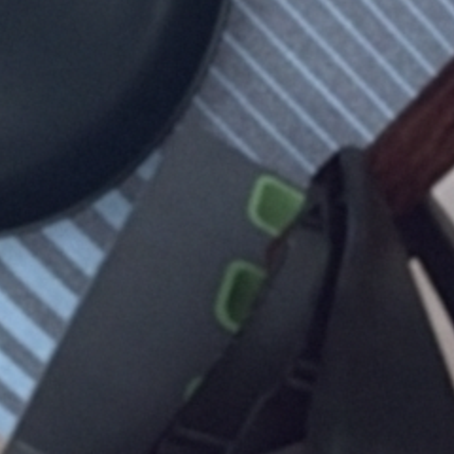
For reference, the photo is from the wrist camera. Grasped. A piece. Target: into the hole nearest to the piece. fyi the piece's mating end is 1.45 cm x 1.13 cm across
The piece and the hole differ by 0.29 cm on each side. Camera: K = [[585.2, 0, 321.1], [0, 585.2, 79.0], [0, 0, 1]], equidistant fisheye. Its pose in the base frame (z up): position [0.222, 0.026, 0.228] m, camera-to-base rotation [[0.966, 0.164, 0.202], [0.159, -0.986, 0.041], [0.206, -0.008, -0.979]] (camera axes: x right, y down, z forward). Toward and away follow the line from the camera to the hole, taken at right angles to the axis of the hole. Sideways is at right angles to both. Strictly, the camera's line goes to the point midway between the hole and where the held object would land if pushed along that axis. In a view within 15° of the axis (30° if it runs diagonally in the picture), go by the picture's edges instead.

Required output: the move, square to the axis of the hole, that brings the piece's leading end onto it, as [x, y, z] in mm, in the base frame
[-1.9, -3.8, 6.3]

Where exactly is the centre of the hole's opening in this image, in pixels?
(268, 309)

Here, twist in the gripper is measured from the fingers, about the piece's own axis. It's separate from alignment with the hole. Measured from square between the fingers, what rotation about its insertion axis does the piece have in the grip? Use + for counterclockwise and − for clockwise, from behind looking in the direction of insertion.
5°

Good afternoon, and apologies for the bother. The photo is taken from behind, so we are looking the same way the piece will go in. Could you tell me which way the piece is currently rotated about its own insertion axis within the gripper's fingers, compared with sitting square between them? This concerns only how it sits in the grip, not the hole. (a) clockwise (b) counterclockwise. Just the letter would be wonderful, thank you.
b

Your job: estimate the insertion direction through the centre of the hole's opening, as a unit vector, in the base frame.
[-0.32, -0.77, -0.55]

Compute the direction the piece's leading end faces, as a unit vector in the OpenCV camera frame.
[-0.54, 0.67, 0.52]

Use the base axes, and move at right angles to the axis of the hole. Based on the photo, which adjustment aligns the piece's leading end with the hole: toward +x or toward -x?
-x

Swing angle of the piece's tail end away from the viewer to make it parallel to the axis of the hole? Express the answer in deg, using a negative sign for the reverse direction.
4

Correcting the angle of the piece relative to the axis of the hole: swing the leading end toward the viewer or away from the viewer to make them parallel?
Toward

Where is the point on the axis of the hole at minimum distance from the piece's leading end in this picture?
(282, 295)

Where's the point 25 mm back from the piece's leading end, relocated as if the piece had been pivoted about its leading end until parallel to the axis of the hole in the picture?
(350, 209)

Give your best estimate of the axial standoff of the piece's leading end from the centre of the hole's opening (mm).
7

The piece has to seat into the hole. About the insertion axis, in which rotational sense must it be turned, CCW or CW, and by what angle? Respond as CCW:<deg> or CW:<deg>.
CW:13

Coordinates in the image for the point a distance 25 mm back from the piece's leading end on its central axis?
(349, 216)

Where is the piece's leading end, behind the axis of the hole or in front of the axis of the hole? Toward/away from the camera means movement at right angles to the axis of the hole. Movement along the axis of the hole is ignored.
Behind

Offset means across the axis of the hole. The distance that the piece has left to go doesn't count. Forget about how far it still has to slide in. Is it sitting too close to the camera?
No

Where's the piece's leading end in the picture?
(288, 272)

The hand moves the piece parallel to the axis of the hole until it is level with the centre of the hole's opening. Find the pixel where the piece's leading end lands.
(274, 286)
